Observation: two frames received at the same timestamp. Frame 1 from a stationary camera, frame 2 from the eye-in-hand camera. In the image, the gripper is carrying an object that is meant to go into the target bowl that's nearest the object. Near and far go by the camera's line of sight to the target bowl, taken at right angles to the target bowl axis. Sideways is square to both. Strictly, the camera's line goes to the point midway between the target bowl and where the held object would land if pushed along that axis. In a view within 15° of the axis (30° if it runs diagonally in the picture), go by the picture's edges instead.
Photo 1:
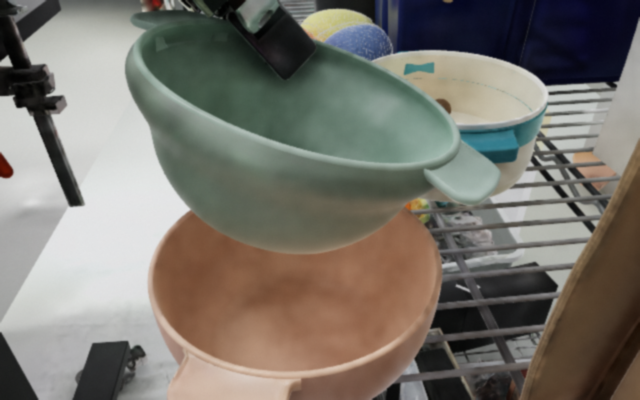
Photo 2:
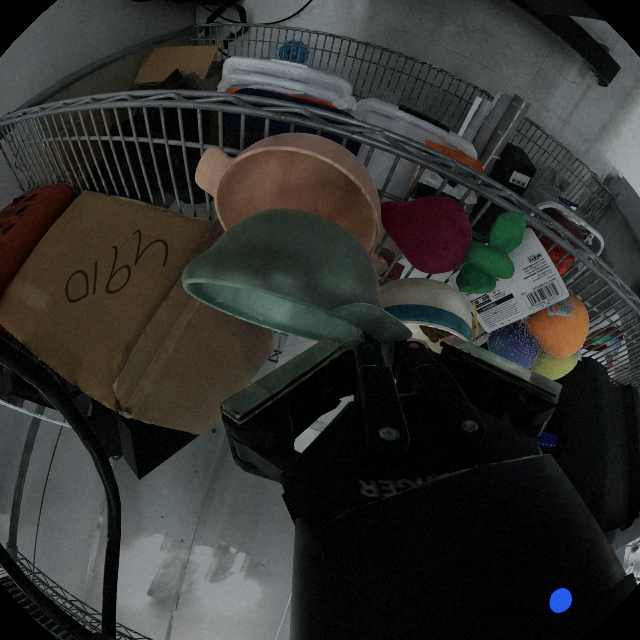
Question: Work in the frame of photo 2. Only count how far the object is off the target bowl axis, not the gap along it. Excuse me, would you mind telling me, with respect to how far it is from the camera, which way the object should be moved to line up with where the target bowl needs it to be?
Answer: Farther from the camera
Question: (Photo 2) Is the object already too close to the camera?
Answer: Yes
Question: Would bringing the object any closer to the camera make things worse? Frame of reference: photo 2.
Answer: Yes
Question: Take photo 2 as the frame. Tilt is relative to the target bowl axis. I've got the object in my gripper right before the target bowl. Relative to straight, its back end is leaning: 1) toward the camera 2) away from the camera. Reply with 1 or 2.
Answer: 2
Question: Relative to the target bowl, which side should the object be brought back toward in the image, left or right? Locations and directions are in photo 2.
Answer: Left
